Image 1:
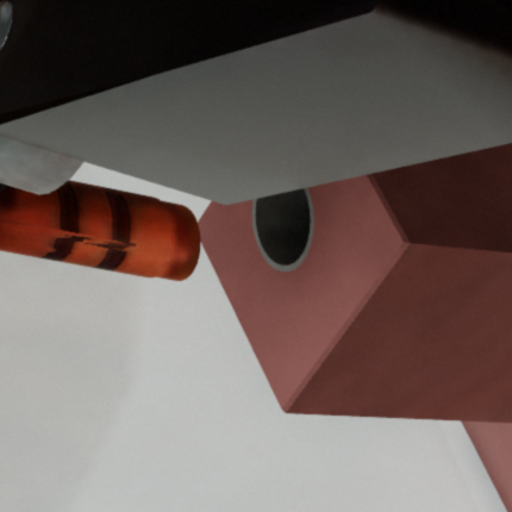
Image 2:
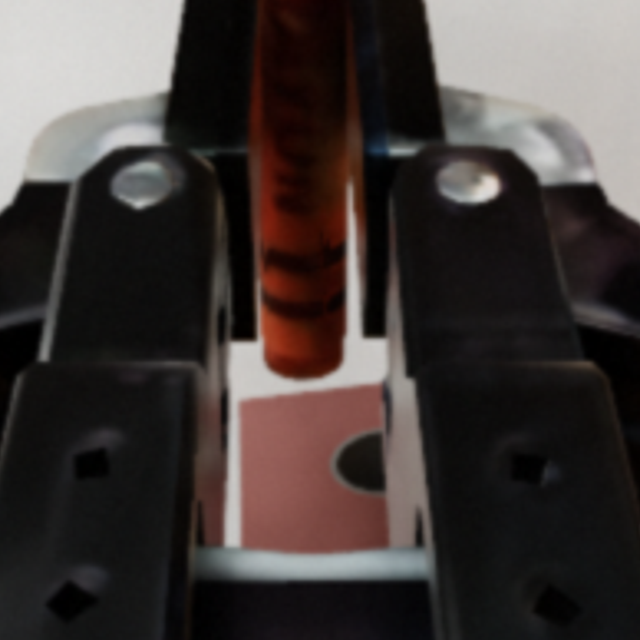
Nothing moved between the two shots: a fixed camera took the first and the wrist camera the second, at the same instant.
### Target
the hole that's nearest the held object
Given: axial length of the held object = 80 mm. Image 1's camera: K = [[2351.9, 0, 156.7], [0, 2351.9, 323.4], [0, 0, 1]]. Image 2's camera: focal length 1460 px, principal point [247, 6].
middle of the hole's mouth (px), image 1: [282, 217]
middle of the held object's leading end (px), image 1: [184, 243]
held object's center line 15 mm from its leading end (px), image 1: [67, 221]
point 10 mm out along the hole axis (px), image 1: [214, 210]
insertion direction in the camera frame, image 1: [0.83, 0.06, 0.55]
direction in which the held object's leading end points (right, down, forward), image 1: [0.86, 0.15, 0.48]
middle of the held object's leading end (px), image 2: [303, 360]
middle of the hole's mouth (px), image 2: [386, 460]
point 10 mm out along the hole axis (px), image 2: [378, 398]
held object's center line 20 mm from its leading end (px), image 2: [303, 220]
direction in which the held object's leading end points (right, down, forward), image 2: [0.02, 0.89, 0.45]
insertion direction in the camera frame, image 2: [0.14, 0.89, 0.44]
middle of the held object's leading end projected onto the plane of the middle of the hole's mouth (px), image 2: [322, 479]
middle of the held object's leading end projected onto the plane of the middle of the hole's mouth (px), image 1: [315, 255]

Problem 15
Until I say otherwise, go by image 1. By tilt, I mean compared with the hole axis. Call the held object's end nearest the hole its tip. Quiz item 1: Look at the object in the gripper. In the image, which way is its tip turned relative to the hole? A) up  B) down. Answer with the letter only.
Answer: B

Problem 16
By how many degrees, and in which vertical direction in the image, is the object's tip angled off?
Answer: 5° down

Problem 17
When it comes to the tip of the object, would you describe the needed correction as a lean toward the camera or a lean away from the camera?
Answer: Away

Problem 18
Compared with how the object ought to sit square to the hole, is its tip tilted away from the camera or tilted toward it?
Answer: Toward it

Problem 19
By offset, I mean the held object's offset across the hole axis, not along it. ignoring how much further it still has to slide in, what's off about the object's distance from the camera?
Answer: it's too close

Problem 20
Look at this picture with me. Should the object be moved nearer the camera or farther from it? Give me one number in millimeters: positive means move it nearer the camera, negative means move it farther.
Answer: -7 mm
